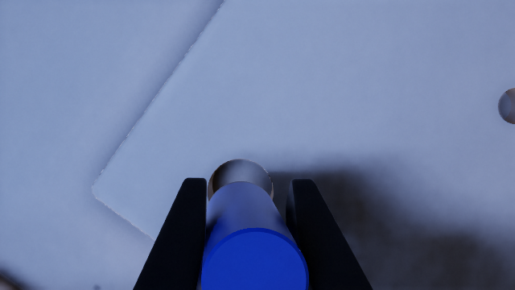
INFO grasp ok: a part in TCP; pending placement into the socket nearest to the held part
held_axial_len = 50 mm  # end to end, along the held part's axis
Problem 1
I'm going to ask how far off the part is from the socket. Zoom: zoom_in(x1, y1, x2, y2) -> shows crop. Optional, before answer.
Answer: zoom_in(140, 100, 330, 290)
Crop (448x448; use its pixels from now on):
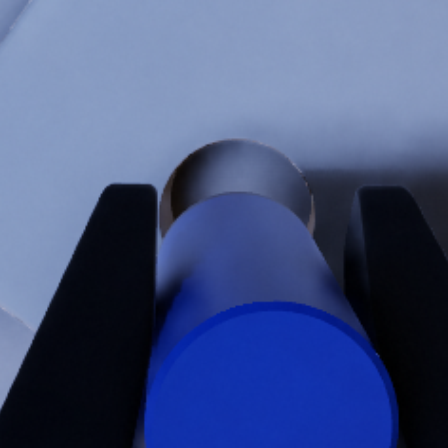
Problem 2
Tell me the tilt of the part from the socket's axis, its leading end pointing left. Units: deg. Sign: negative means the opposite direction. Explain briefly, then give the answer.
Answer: Leading end at x=237, y=272
30 mm back along its center line: x=253, y=347
If it were straight, that would be at x=222, y=345
The difference has a component of 31.0 px right
At about 12.94 px/mm, that's 31.0 / 12.94 = 2.4 mm
Its tail end leans asin(2.4 / 30) = 5° that way, so its leading end points left
=> 5
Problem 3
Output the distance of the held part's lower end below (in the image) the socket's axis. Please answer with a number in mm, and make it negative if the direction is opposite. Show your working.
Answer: Leading end at x=237, y=272, socket at x=236, y=216
Gap along the axis ≈ 14.4 mm
Pushed straight in, it lands at x=242, y=247
Its miss has a component of 30.3 px down in the image
Scale that way ≈ 9.1 px/mm
Offset = 30.3 / 9.1 = 3.3 mm
=> 3.3
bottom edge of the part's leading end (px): x=237, y=352
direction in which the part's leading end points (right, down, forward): [-0.07, -0.08, 0.99]
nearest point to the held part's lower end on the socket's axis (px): x=231, y=238
